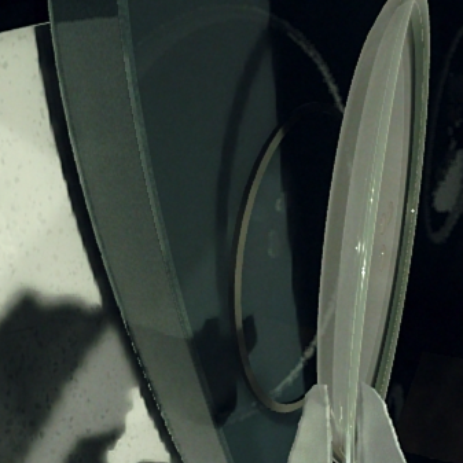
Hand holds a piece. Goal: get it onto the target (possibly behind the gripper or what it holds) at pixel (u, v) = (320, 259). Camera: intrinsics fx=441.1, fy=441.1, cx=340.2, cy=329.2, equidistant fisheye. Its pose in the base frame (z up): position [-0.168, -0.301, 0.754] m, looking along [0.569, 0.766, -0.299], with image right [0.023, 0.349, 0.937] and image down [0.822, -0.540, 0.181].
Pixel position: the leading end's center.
[375, 230]
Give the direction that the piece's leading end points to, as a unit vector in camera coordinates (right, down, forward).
[-0.97, -0.16, 0.17]
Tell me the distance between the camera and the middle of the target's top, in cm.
26.5 cm
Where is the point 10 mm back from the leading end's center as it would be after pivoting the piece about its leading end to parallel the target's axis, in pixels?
[391, 232]
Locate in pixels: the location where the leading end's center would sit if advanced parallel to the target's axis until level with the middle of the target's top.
[330, 225]
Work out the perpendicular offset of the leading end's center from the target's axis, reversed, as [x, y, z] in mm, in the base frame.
[15.6, -17.8, 0.0]
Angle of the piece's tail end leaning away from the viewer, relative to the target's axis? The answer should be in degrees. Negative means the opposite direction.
8
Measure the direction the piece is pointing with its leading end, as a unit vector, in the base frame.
[-0.06, -0.12, -0.99]
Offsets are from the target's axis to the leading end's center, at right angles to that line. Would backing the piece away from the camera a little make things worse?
Yes
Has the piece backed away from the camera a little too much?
Yes
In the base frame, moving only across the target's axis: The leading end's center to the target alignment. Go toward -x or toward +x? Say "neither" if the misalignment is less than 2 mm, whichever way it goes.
+x
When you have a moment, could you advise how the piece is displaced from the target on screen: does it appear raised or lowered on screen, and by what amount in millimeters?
Raised, 21.7 mm
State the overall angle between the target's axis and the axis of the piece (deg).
8
